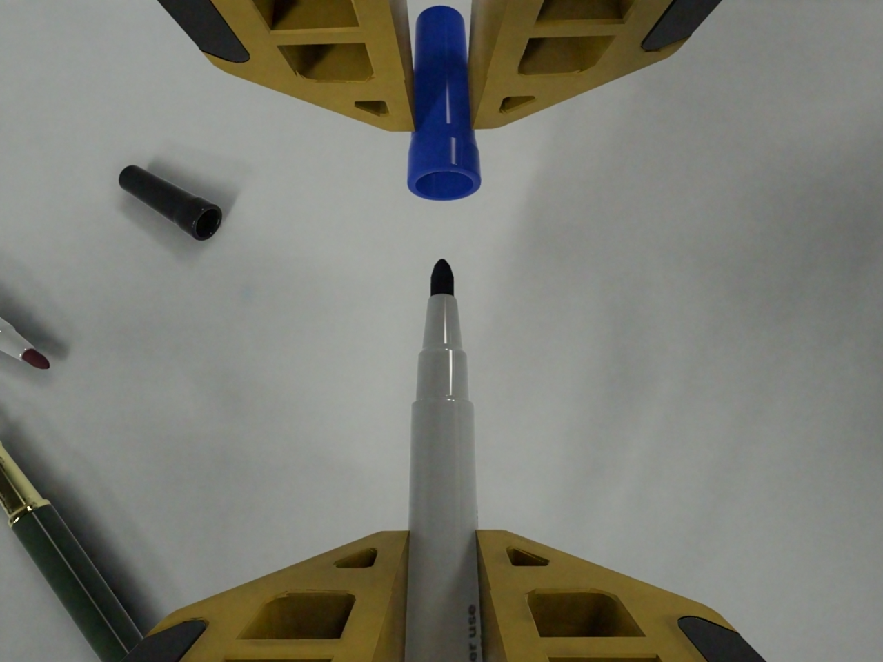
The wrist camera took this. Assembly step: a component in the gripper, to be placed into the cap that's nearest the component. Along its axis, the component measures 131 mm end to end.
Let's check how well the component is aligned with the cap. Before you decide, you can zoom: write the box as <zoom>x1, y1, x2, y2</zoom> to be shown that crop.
<zoom>270, 120, 590, 440</zoom>
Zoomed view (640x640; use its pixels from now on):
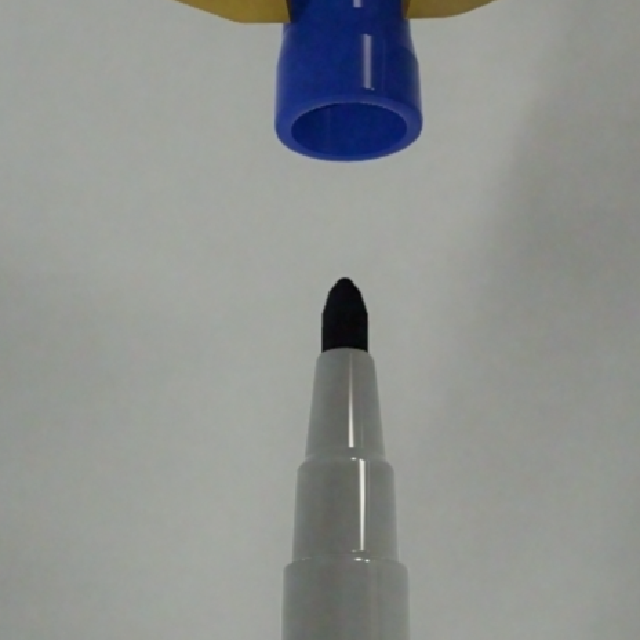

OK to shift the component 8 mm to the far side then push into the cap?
Not yet. That move goes the wrong way. Swing the component's back end 9 deg to the far side, pivoting on its leading end. Move the component 8 mm to the near side. Then guide it straight in.
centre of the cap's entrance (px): (349, 131)
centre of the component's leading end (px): (344, 279)
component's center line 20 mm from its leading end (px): (345, 472)
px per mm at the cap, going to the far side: 4.9
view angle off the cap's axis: 64 deg
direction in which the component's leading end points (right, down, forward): [0.00, -0.94, 0.35]
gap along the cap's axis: 12 mm
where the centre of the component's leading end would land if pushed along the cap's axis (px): (342, 169)
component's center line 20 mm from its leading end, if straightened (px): (349, 480)
